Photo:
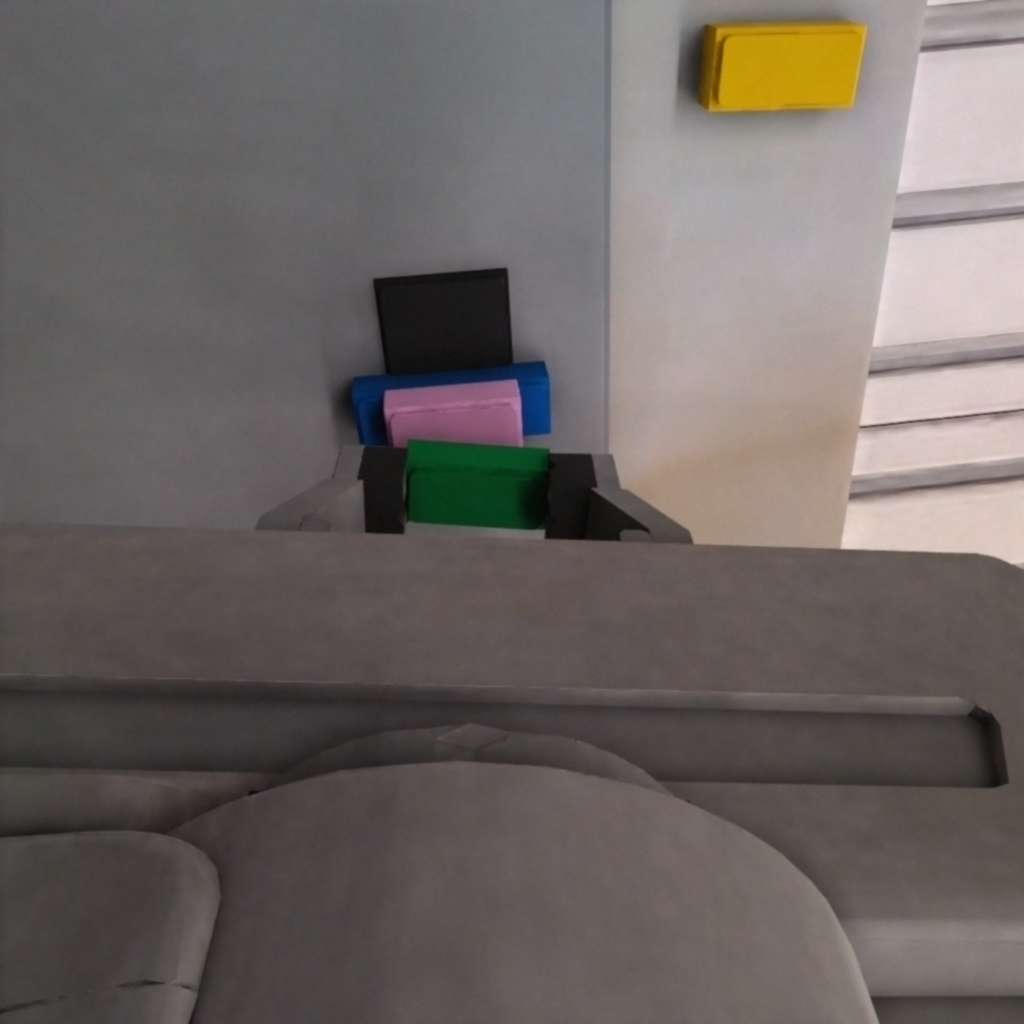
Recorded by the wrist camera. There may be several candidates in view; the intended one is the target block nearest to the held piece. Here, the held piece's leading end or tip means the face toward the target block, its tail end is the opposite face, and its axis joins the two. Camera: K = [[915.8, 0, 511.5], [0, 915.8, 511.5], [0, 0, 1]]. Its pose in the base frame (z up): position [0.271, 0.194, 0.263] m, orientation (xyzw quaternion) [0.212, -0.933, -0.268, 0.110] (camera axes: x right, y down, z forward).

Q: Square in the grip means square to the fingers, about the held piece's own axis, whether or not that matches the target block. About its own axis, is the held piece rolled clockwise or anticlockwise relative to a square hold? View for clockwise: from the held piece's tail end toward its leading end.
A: Clockwise
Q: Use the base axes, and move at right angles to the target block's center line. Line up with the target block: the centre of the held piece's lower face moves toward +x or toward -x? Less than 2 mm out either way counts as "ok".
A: +x
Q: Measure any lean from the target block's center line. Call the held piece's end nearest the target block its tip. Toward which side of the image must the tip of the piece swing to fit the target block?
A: Left
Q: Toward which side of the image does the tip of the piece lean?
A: Right
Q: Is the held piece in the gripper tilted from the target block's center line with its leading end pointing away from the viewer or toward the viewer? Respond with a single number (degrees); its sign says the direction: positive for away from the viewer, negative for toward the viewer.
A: -2
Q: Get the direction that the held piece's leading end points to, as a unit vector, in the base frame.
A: [-0.05, -0.06, -1.00]
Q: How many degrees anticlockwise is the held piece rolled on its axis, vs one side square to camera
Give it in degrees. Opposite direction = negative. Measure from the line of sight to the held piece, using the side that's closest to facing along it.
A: -2
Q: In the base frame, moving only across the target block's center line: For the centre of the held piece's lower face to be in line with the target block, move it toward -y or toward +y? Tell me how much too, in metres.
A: 0.0014 m -y
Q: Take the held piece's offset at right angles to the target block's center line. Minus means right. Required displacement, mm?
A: 4.2 mm
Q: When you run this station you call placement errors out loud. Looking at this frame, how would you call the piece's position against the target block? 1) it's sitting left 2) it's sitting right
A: 2
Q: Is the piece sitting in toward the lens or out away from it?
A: out
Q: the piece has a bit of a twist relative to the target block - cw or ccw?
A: cw
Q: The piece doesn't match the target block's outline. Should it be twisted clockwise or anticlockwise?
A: anticlockwise
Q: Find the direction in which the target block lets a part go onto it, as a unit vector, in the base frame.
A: [0.00, 0.00, -1.00]
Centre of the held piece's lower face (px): [477, 473]
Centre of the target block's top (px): [455, 436]
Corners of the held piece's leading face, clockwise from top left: [408, 438], [550, 448], [542, 506], [406, 497]
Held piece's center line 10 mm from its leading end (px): [476, 498]
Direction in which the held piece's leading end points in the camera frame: [-0.01, -0.58, 0.82]
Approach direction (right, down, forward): [-0.09, -0.55, 0.83]
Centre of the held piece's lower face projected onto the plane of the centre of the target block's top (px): [474, 450]
